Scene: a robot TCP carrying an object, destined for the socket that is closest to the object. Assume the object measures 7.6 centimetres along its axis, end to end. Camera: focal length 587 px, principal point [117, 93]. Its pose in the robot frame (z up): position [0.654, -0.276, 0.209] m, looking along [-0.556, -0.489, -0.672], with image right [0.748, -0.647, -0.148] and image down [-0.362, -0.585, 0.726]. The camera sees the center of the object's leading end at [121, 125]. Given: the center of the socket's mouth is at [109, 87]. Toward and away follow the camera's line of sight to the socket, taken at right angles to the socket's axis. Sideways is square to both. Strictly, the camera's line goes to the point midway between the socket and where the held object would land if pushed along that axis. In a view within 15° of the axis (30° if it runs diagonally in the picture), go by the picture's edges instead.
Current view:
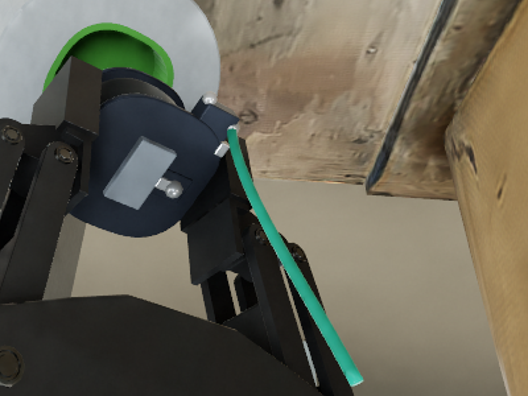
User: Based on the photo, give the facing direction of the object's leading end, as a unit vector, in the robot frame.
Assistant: [-0.47, -0.06, -0.88]
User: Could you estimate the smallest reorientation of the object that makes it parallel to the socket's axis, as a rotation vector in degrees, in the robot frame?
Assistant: [-1, 4, 0]
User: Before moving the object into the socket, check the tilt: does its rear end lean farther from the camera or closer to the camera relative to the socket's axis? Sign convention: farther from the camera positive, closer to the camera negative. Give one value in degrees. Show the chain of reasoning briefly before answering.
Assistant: Leading end at [121, 125]
50 mm back along its center line: [172, 258]
If it were straight, that would be at [186, 243]
The difference has a component of 6.4 px farther from the camera
At about 4.23 px/mm, that's 6.4 / 4.23 = 1.5 mm
Its rear end leans asin(1.5 / 50) = 2° that way, so its leading end points closer to the camera
=> 2
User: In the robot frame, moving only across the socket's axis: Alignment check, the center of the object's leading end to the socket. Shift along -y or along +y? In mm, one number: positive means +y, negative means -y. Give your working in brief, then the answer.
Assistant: Move right ≈ 2.2 mm, along [0.82, -0.28, -0.50]
Move farther from the camera ≈ -0.9 mm, along [-0.20, -0.96, 0.20]
y: 2.2 × -0.28 + -0.9 × -0.96 = 0.2 mm
=> 0.2
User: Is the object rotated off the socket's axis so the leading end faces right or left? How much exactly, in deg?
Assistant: Right, 4°
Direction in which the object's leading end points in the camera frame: [-0.18, -0.44, 0.88]
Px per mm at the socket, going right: 3.5
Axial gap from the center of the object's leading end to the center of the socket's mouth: 21.2 mm
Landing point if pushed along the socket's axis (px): [104, 94]
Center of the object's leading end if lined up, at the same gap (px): [127, 118]
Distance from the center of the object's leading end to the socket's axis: 2.4 mm
